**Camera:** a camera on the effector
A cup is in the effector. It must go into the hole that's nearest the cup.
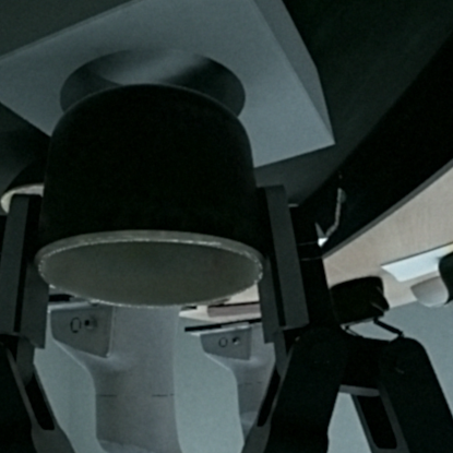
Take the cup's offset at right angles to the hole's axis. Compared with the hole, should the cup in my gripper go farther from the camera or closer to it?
It should go farther from the camera.

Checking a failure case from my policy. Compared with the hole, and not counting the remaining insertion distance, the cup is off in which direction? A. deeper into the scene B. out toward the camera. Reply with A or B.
B

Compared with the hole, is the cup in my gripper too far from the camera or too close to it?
It's too close to the camera.

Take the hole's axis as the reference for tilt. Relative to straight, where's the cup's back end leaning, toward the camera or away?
It's leaning toward the camera.

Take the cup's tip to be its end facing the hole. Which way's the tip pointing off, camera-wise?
Away from the camera.

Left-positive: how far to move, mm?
-0.8 mm

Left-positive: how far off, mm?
0.8 mm
